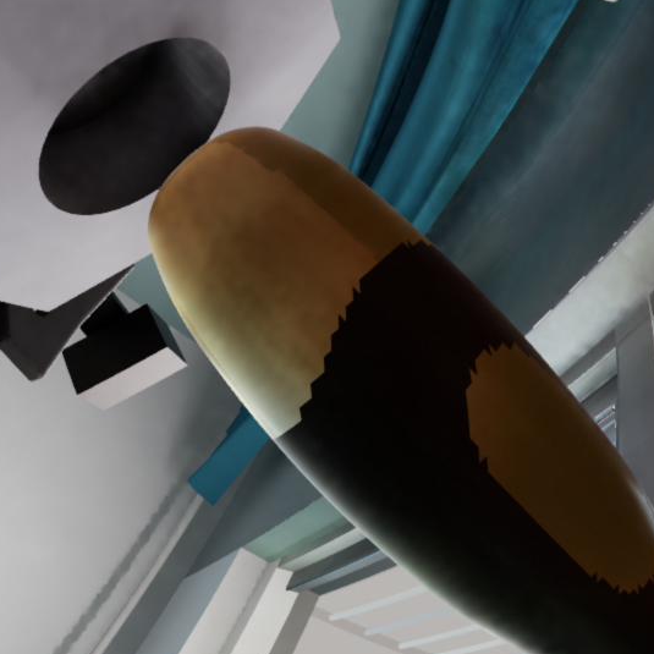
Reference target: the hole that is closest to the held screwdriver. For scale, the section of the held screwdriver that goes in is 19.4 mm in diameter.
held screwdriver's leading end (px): (197, 168)
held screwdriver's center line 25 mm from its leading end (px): (390, 379)
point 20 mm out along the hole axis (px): (289, 302)
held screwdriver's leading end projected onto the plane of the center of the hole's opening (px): (169, 137)
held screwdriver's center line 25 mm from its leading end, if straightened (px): (392, 379)
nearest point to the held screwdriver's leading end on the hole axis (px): (169, 166)
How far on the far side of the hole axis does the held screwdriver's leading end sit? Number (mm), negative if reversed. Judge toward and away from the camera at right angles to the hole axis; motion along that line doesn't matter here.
3.7
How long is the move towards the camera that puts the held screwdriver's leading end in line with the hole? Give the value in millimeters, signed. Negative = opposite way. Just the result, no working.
3.7
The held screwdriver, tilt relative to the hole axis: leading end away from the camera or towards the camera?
towards
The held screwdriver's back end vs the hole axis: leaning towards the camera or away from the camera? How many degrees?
6 deg away
